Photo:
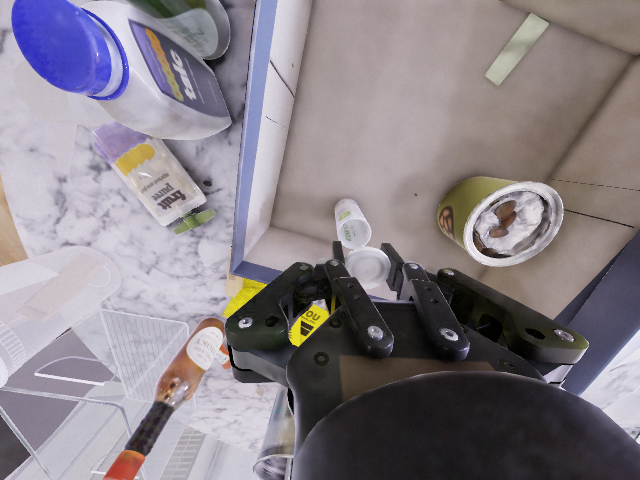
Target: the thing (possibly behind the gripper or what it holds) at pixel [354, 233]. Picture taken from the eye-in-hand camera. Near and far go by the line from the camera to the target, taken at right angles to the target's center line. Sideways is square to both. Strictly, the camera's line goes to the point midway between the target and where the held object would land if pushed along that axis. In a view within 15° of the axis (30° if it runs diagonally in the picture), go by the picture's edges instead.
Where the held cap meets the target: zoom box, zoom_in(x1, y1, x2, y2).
zoom_in(310, 210, 420, 320)
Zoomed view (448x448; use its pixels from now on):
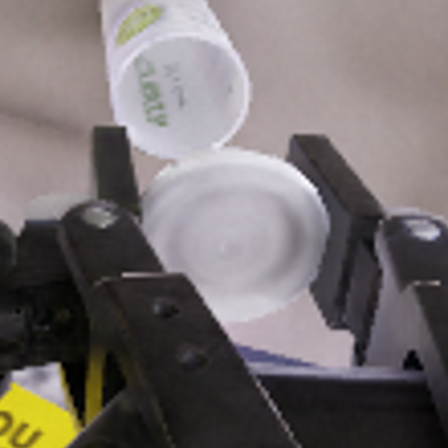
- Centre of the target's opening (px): x=180, y=97
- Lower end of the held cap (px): x=217, y=212
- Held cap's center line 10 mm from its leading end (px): x=226, y=244
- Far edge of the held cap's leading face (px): x=236, y=268
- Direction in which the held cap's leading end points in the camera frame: [0.02, -0.46, 0.89]
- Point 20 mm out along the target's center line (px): x=193, y=135
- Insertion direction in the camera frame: [0.03, -0.39, 0.92]
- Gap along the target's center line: 35 mm
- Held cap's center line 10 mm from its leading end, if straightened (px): x=226, y=240
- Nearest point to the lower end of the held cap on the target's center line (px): x=204, y=168
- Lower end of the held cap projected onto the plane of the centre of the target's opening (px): x=191, y=135

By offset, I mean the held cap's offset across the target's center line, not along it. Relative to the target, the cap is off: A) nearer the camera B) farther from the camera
B

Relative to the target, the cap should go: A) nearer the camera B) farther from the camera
A
